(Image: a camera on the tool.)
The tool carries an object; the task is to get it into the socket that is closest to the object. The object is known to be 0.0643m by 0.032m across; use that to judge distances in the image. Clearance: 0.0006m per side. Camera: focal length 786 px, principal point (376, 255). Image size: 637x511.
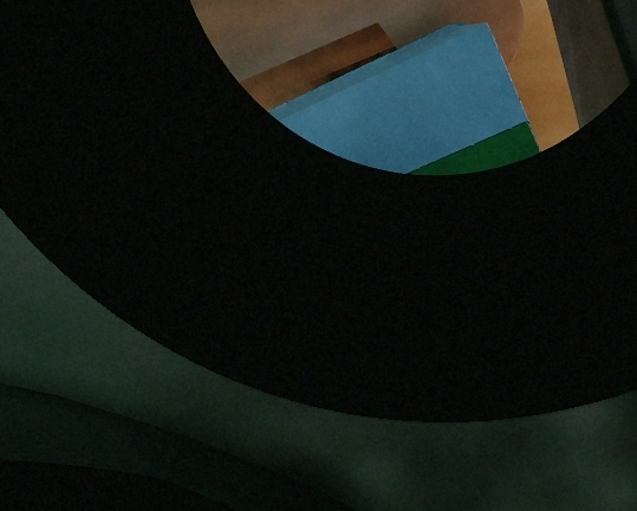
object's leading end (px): (338, 122)
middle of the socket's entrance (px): (249, 122)
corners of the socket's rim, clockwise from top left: (55, 161), (377, 22), (424, 88), (155, 197)
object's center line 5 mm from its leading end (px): (345, 144)
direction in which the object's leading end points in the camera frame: [-0.27, -0.89, 0.38]
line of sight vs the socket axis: 66 deg
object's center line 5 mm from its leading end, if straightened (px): (345, 146)
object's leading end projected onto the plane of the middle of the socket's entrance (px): (329, 90)

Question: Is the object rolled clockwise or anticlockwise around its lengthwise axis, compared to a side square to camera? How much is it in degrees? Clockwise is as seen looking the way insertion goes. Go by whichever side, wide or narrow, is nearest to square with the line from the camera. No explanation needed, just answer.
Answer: 14 deg anticlockwise

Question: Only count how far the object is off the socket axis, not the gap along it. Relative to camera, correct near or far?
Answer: Far

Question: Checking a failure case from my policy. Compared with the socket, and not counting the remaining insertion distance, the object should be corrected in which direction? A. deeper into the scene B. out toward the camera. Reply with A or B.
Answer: A

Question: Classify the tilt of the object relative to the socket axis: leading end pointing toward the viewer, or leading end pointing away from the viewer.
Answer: away

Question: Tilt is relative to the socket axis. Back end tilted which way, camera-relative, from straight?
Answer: Toward the camera.
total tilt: 10 deg
